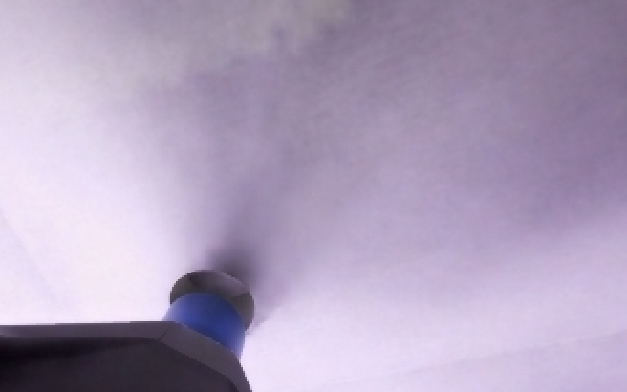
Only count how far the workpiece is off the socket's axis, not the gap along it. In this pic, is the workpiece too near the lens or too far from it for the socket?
Too far

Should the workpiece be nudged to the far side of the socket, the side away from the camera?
No

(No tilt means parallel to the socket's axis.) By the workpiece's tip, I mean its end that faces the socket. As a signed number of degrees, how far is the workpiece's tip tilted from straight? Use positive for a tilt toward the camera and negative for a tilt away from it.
-16°

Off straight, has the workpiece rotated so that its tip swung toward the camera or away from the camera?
Away from the camera

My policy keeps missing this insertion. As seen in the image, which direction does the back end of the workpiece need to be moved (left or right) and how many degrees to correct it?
Right, 4 degrees

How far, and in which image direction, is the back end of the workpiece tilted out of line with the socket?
4° to the left
